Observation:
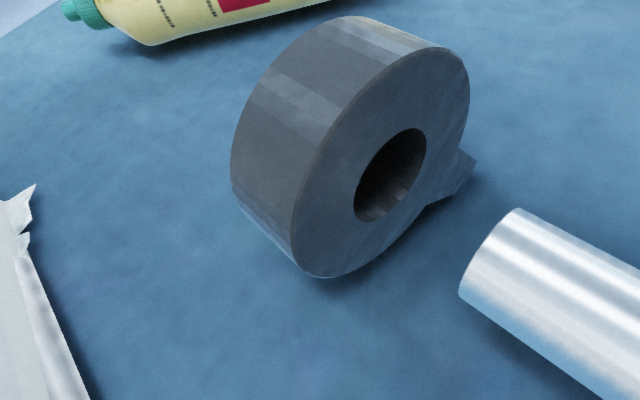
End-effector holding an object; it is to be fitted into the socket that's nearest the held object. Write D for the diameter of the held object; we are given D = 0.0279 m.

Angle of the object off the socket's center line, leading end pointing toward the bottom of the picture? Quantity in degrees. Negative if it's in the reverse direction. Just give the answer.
2.5
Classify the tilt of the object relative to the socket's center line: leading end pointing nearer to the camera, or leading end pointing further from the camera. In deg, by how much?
Further, 1.2 degrees
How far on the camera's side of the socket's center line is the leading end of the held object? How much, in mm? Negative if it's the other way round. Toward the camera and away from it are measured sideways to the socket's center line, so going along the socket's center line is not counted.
-10.7
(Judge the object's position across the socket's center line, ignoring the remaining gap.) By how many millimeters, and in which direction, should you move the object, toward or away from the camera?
10.7 mm toward the camera
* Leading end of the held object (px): (489, 253)
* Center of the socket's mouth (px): (391, 177)
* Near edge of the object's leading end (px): (479, 246)
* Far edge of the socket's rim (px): (409, 189)
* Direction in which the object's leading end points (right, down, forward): [-0.67, -0.48, 0.56]
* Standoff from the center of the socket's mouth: 30.9 mm
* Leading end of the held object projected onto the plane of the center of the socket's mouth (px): (399, 192)
